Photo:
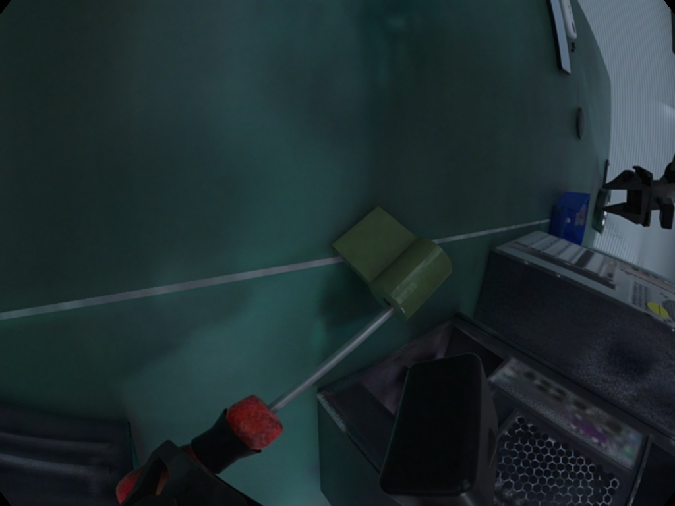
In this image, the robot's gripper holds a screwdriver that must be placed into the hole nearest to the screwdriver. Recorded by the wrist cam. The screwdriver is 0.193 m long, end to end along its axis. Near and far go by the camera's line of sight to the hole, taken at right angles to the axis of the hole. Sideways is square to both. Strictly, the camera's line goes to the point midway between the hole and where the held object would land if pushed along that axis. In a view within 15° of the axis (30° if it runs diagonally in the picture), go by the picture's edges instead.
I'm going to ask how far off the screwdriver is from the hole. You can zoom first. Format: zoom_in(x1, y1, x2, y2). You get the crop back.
zoom_in(330, 270, 430, 370)
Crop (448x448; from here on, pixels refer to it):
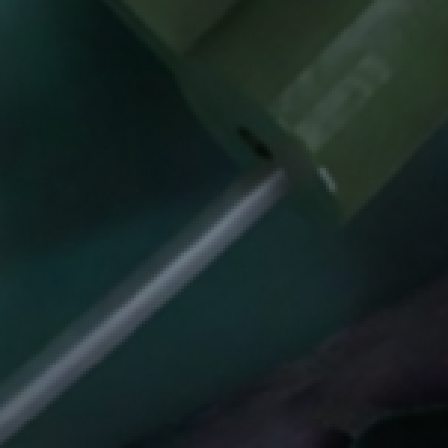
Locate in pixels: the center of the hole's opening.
(255, 144)
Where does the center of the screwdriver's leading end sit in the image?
(276, 172)
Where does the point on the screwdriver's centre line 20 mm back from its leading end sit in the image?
(167, 272)
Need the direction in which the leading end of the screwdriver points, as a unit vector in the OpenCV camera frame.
[0.74, -0.54, 0.40]
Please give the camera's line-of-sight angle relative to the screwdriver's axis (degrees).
65
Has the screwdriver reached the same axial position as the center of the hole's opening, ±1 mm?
Yes
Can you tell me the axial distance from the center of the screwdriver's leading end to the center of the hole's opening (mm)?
1
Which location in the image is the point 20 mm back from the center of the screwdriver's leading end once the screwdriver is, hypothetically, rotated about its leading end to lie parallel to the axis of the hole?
(164, 279)
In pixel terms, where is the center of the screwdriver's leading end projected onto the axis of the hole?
(250, 150)
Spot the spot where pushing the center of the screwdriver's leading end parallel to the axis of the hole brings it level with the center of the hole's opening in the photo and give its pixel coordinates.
(282, 167)
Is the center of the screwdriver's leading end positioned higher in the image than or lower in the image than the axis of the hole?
Lower
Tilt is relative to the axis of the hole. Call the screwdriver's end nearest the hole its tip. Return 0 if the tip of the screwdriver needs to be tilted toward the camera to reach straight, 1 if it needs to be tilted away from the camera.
0
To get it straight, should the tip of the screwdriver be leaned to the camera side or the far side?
Lean it 11° to the camera side.
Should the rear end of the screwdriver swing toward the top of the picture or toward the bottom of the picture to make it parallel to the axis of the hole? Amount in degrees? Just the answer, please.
1 degree down
